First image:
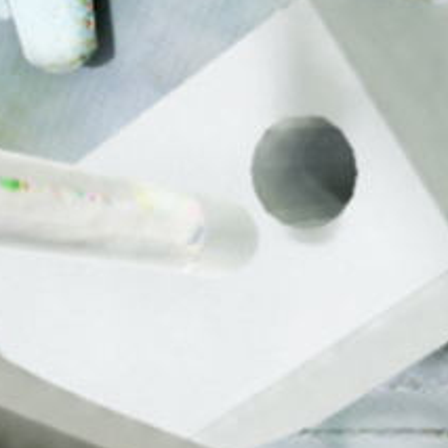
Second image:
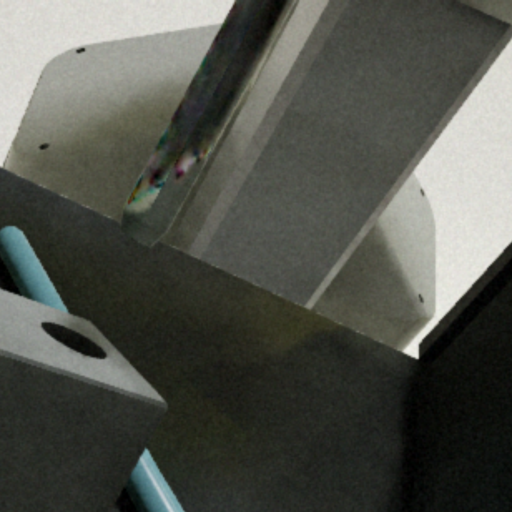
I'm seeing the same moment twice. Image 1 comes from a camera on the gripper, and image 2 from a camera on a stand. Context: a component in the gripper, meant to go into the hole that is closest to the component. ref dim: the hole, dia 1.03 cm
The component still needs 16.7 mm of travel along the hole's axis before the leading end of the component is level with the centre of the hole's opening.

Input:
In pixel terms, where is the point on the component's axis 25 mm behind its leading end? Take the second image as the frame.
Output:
(233, 58)
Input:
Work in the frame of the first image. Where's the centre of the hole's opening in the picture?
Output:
(303, 171)
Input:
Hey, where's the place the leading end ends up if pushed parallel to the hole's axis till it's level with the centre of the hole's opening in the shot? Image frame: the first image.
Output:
(316, 227)
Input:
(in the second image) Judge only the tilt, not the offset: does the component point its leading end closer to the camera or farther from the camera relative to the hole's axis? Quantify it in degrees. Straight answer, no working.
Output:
closer, 8°
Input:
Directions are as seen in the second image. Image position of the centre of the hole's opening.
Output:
(74, 340)
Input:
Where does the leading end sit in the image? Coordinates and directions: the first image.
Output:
(234, 239)
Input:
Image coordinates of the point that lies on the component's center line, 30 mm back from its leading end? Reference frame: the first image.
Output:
(54, 209)
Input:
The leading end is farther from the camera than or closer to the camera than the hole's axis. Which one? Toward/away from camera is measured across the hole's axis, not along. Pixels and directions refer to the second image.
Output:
closer
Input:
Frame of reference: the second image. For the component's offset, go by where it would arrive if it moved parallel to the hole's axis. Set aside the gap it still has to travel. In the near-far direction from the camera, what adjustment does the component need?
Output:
Move it farther from the camera.
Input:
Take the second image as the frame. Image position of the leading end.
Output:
(134, 239)
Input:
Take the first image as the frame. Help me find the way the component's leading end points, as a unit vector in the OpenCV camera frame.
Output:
[0.46, 0.10, 0.88]
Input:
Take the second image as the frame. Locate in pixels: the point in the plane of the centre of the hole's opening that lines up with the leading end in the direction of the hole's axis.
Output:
(77, 351)
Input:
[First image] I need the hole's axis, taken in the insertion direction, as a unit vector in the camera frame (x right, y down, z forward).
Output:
[0.49, -0.04, 0.87]
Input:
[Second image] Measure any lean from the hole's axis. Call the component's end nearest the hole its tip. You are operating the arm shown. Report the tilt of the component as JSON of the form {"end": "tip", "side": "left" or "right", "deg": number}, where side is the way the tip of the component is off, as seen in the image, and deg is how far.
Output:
{"end": "tip", "side": "left", "deg": 2}
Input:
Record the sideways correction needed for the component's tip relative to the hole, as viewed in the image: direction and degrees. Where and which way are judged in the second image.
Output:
Right, 2°
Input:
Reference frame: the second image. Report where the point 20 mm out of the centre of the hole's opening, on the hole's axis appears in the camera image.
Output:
(140, 209)
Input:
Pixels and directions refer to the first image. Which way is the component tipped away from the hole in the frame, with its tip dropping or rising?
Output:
dropping
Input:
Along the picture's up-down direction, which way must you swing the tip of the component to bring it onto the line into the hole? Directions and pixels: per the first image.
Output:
Upward
